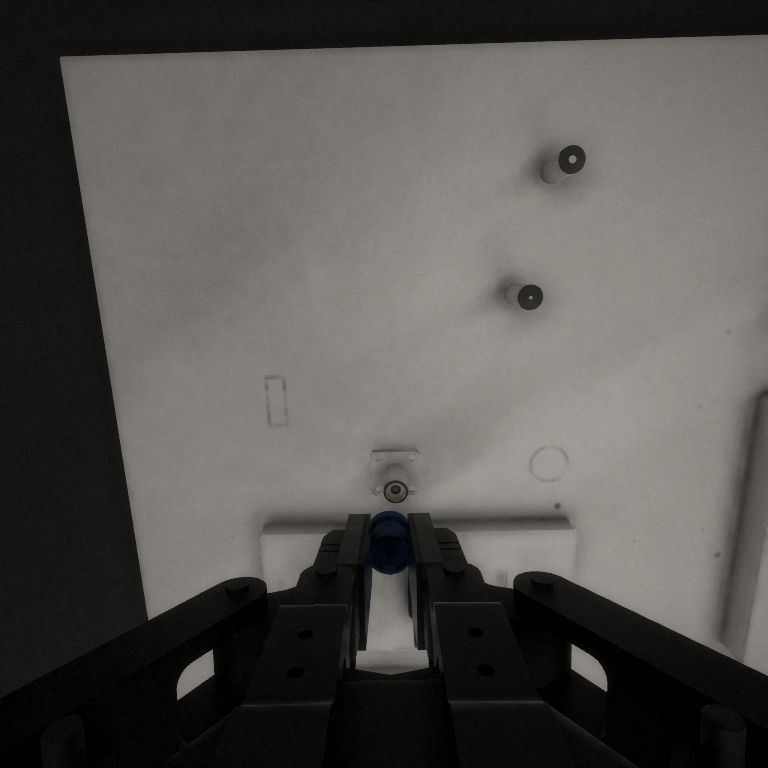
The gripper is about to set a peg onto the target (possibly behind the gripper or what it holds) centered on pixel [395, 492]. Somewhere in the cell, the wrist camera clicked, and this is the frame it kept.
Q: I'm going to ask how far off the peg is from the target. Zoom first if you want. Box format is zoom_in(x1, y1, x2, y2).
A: zoom_in(310, 460, 450, 600)
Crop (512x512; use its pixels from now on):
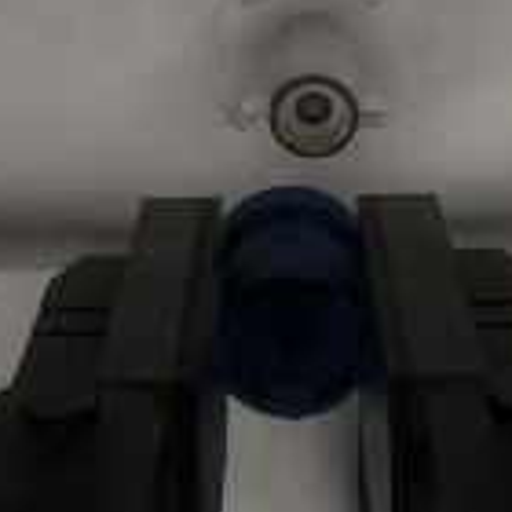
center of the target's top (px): (313, 118)
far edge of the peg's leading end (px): (291, 327)
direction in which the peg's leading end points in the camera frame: [0.00, -0.22, 0.98]
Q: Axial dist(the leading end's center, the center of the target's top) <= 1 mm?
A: no
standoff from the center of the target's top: 7.2 mm
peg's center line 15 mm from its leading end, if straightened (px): (290, 351)
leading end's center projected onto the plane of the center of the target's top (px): (290, 215)
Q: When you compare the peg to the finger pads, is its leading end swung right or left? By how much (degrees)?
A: 0°
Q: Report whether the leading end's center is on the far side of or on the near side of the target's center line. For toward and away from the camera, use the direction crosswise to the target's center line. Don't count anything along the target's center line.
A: far side
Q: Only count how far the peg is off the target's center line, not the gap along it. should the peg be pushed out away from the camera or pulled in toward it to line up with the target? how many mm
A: pulled in toward the camera, 9.8 mm
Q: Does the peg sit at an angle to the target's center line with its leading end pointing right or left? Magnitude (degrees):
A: 1° left
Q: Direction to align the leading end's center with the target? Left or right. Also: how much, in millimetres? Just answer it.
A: 2.4 mm right
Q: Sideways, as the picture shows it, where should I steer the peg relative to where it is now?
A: Further right
